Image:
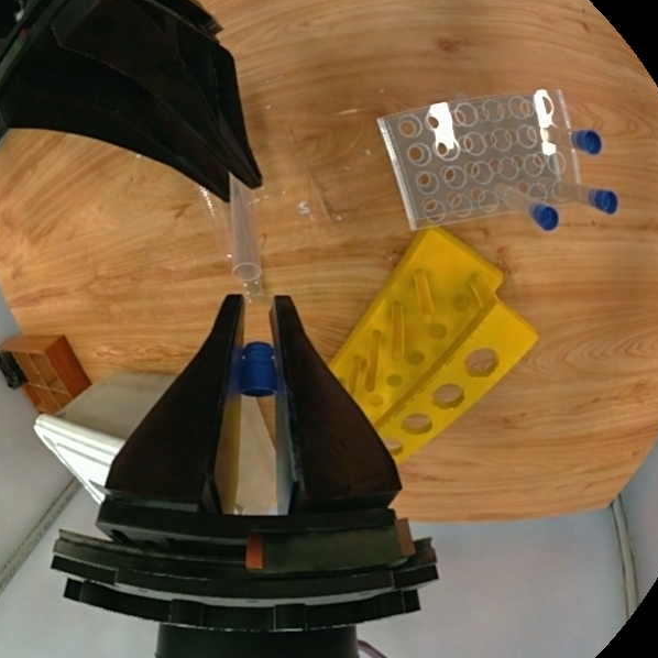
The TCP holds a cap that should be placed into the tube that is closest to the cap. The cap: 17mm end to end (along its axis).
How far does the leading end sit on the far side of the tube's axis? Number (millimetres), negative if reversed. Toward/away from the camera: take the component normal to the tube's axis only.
-4

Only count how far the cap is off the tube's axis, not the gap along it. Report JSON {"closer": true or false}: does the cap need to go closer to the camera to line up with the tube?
{"closer": false}

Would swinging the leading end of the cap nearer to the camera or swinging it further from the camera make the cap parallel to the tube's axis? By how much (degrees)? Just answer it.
Further, 0.7°
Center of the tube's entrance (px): [247, 272]
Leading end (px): [258, 346]
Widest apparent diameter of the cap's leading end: 31 px
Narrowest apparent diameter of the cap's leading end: 12 px
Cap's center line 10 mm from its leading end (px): [258, 373]
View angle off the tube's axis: 53.8°
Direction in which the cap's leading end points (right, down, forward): [-0.01, -0.91, 0.42]
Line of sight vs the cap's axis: 67.8°
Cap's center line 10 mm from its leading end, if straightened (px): [260, 373]
